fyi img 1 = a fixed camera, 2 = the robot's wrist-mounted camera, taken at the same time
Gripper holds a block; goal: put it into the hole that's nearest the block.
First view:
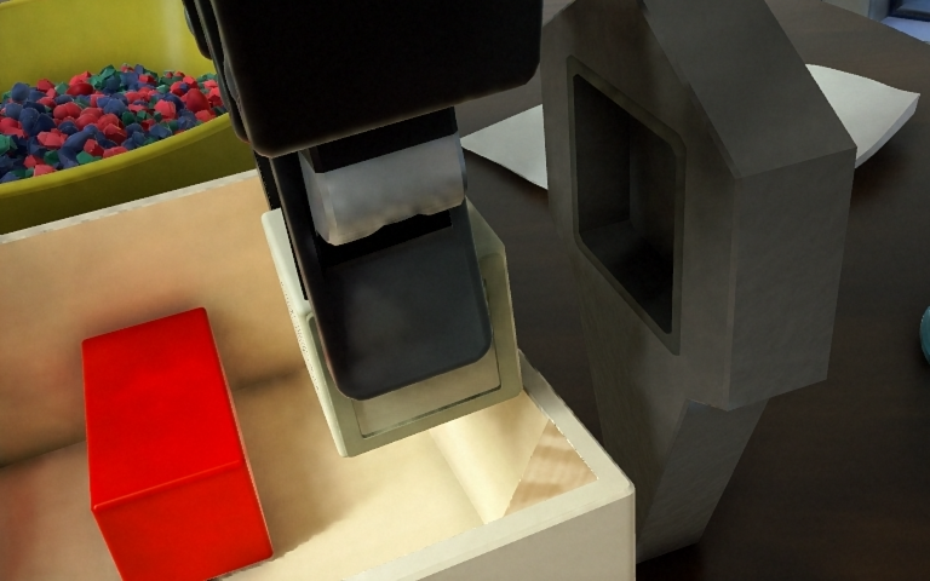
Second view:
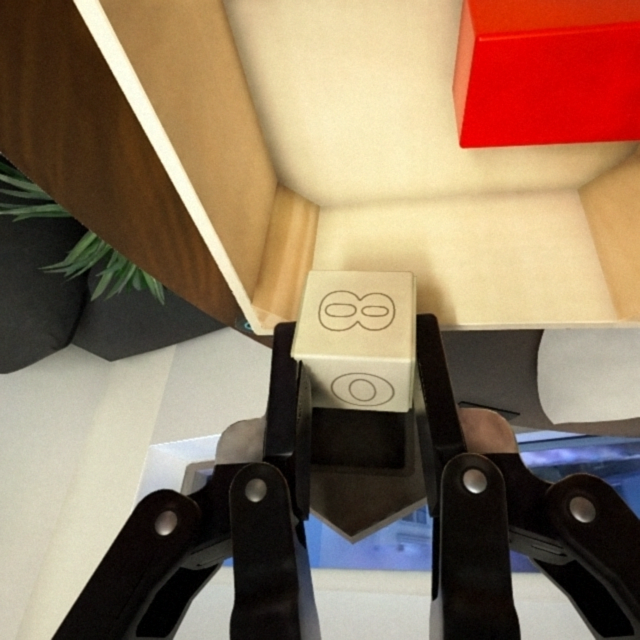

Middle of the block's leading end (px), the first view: (481, 273)
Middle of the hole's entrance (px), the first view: (620, 200)
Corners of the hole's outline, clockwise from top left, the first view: (571, 68), (676, 149), (672, 341), (579, 238)
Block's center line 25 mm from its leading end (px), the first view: (328, 323)
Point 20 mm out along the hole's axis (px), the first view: (500, 232)
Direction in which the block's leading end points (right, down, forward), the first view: [0.93, -0.31, 0.20]
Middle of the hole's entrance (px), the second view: (356, 419)
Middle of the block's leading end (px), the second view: (362, 368)
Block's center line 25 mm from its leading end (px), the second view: (358, 320)
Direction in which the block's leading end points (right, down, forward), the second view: [0.11, 0.58, 0.81]
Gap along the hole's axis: 0.0231 m
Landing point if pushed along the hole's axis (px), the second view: (363, 398)
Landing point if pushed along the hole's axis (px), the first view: (615, 237)
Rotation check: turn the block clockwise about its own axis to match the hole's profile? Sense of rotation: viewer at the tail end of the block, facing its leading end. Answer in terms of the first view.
No
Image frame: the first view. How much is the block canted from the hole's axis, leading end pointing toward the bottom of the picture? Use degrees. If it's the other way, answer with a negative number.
-3
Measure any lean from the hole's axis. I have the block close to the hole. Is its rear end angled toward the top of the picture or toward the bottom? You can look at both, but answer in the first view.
Bottom
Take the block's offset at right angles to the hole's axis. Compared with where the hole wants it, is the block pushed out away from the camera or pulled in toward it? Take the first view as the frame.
Pushed out
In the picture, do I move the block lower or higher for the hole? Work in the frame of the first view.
Move it higher in the picture.
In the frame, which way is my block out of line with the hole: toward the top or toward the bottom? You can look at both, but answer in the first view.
bottom
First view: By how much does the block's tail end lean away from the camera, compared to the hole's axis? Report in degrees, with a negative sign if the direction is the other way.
0
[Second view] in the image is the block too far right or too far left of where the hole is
too far right
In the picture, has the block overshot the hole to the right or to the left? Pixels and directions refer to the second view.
It has overshot to the right.
